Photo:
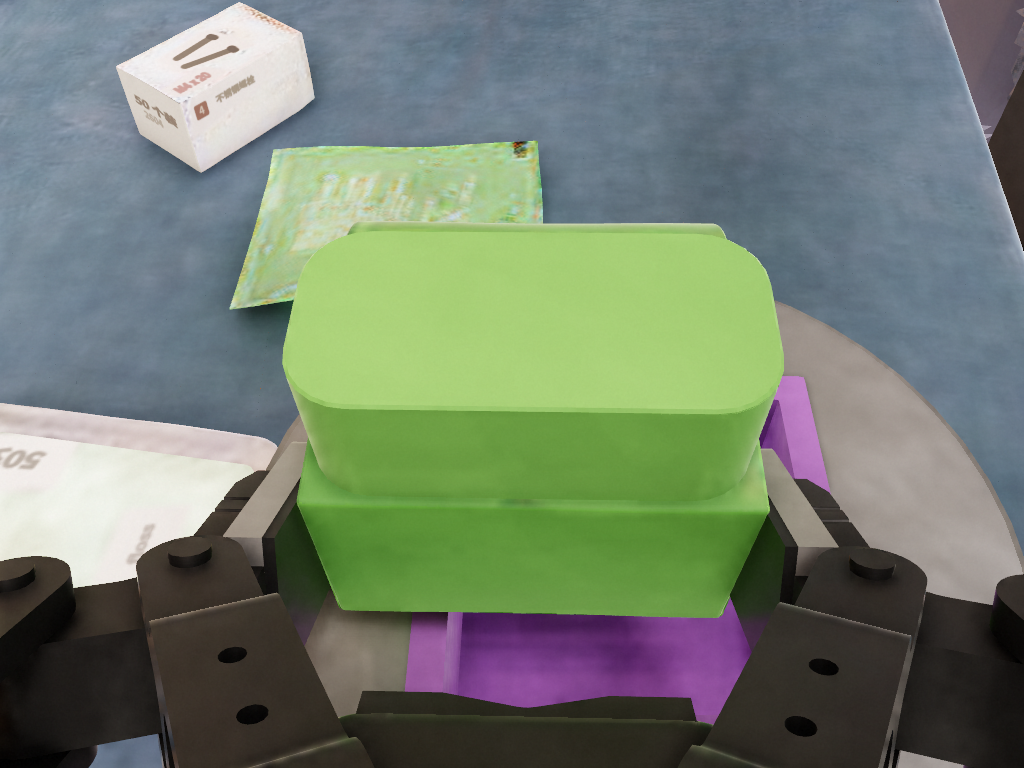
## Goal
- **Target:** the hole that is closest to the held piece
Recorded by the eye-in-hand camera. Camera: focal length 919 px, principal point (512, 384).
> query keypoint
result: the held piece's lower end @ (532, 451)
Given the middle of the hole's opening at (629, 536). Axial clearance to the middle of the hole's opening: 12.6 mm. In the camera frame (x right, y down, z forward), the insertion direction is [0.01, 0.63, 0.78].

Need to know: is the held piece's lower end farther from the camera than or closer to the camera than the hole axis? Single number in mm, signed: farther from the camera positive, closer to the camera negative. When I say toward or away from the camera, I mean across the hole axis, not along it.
+8.5
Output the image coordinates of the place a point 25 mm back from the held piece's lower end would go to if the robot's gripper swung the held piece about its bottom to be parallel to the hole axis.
(534, 365)
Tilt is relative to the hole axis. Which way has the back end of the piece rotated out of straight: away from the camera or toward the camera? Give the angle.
Toward the camera, 3.1°
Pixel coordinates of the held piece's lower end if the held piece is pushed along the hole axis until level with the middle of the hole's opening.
(531, 487)
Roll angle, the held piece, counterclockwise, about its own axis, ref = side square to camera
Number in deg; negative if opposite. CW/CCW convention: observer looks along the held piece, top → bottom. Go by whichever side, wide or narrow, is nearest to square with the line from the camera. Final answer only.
-0.7
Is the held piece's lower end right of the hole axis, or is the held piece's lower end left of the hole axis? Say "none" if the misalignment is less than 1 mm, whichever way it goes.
left
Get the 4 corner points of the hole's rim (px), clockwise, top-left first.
(463, 394), (779, 399), (843, 718), (441, 709)
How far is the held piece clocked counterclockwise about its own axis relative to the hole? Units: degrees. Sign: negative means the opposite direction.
-0.3
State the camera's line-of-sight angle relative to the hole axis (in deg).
30.0
